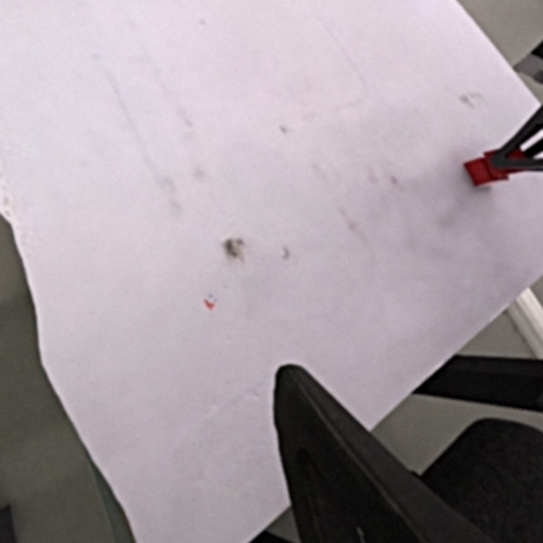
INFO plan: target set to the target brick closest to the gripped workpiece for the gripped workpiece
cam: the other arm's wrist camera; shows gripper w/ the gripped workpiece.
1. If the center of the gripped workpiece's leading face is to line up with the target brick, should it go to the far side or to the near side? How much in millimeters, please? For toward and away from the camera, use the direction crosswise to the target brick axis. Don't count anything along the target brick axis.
Unclear from this view: probably between 0 mm and 11 mm to the far side. I'd look again from closer, or from another side.

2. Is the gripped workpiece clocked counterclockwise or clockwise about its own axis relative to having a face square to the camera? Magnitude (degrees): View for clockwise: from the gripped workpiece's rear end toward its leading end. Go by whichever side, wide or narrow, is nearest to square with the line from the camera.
clockwise, 2.0°
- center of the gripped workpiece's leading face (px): (496, 163)
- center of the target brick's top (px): (496, 168)
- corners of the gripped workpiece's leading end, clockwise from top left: (482, 152), (498, 149), (510, 174), (493, 177)
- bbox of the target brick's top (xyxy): [482, 156, 510, 180]
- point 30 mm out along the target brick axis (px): (527, 158)
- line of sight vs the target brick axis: 64.4°
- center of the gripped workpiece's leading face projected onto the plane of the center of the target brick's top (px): (491, 165)
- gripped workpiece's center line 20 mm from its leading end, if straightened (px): (516, 156)
